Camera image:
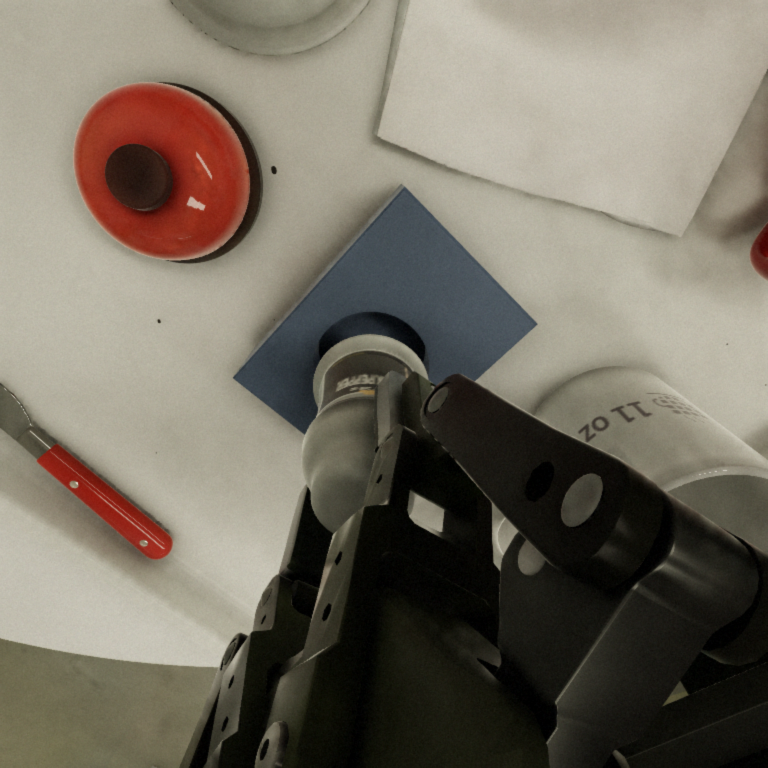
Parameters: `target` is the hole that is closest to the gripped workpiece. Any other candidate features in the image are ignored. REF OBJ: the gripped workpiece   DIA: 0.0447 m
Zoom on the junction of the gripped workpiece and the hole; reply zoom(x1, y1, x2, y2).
zoom(210, 260, 490, 540)
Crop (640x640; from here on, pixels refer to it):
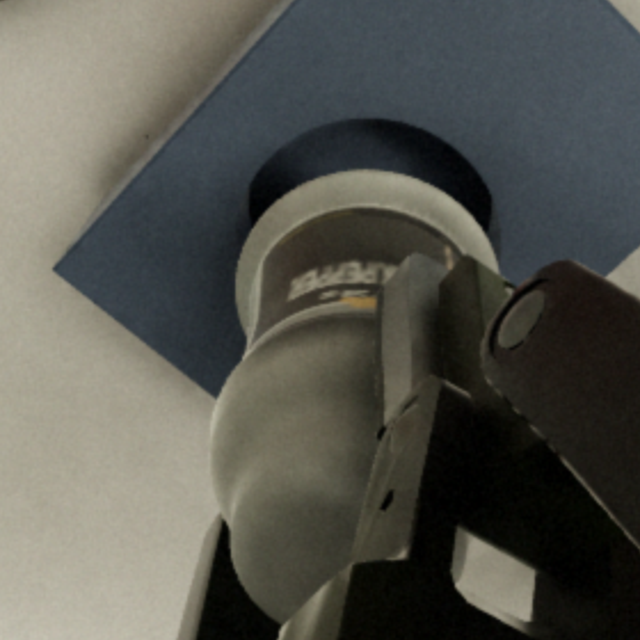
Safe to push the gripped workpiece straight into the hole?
Not yet. Swing the gripped workpiece's tail end 4° towards the camera, pivoting on its leading end. Then push it straight in.
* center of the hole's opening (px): [368, 248]
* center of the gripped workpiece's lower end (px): [368, 291]
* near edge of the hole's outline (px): [374, 118]
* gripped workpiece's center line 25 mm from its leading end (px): [363, 366]
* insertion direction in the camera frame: [-0.01, -0.39, 0.92]
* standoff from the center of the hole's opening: 20.0 mm
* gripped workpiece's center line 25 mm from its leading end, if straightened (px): [365, 357]
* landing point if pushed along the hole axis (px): [370, 248]
